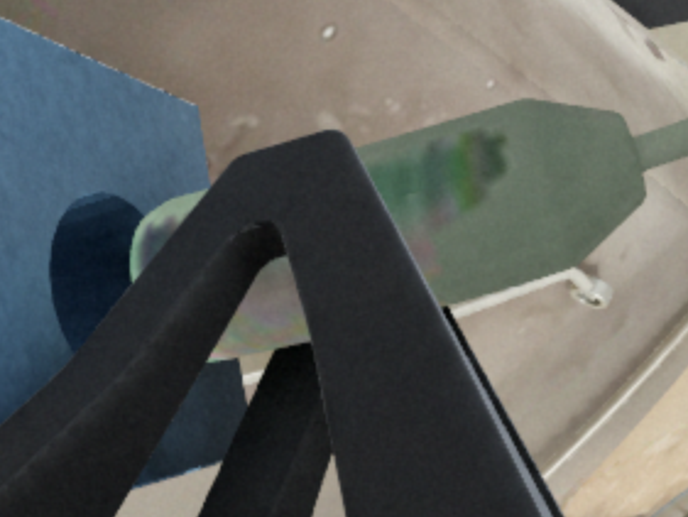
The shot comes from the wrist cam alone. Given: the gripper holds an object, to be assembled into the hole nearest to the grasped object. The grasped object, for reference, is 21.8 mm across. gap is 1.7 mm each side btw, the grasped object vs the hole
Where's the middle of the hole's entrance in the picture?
[121, 291]

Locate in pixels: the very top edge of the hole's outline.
[98, 191]

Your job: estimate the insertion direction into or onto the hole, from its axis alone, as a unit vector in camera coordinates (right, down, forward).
[-0.89, 0.31, 0.32]

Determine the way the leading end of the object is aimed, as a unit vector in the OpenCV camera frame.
[-0.90, 0.31, 0.30]

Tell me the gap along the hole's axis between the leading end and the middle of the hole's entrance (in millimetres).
1.7

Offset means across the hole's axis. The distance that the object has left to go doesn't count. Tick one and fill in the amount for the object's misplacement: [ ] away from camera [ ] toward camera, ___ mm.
Away from camera, 9.3 mm

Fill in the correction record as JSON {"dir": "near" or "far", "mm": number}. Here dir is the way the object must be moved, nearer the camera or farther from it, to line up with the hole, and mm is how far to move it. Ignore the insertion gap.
{"dir": "near", "mm": 9.3}

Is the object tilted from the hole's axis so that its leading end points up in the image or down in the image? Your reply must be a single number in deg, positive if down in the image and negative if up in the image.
0

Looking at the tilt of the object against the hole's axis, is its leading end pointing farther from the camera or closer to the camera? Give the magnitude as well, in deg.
2° closer

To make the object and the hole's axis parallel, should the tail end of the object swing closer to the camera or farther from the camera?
Closer

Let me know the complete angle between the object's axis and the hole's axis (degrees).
2
